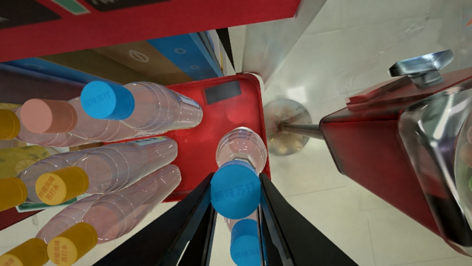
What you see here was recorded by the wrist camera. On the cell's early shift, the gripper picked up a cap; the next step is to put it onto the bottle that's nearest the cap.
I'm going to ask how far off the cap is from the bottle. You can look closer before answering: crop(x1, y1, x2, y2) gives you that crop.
crop(200, 150, 300, 250)
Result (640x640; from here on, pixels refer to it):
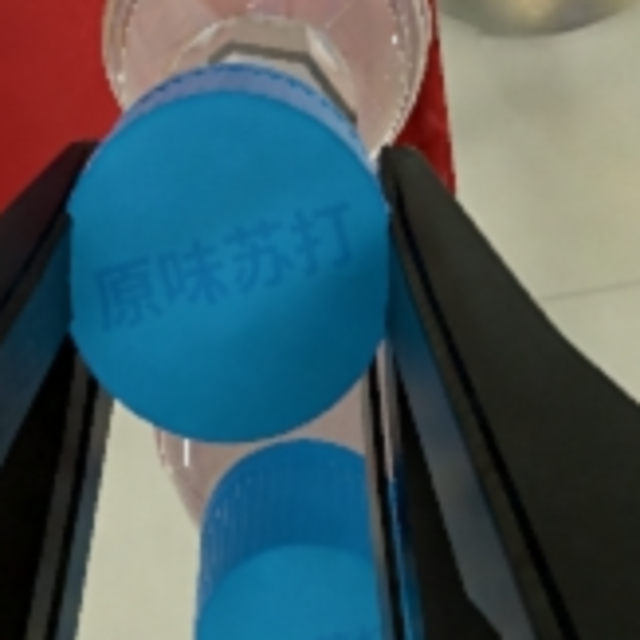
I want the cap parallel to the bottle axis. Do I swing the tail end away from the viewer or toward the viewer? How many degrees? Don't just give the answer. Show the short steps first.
Leading end at (233, 212)
10 mm back along its center line: (230, 237)
If it were straight, that would be at (228, 255)
The difference has a component of 17.2 px toward the viewer
At about 10.08 px/mm, that's 17.2 / 10.08 = 1.7 mm
Its tail end leans asin(1.7 / 10) = 10° that way, so its leading end points away from the viewer
Answer: Away, 10°
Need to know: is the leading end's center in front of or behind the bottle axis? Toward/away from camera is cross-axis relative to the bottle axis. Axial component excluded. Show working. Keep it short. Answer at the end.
Leading end at (233, 212), bottle at (255, 141)
Gap along the axis ≈ 15.5 mm
Pushed straight on, it lands at (240, 159)
Its miss has a component of 19.6 px away from the viewer
Scale that way ≈ 7.95 px/mm
Offset = 19.6 / 7.95 = 2.5 mm
Answer: Behind
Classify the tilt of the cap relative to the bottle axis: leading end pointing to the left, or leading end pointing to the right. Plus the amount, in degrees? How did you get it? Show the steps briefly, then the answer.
Leading end at (233, 212)
10 mm back along its center line: (230, 237)
If it were straight, that would be at (228, 255)
The difference has a component of 0.1 px to the right
At about 10.37 px/mm, that's 0.1 / 10.37 = 0.0 mm
Its tail end leans asin(0.0 / 10) = 0° that way
Answer: 0°
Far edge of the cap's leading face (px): (217, 364)
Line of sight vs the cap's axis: 13°
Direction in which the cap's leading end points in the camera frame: [0.03, 0.10, 0.99]
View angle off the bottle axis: 19°
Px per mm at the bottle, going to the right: 8.1
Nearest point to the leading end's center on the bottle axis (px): (251, 191)
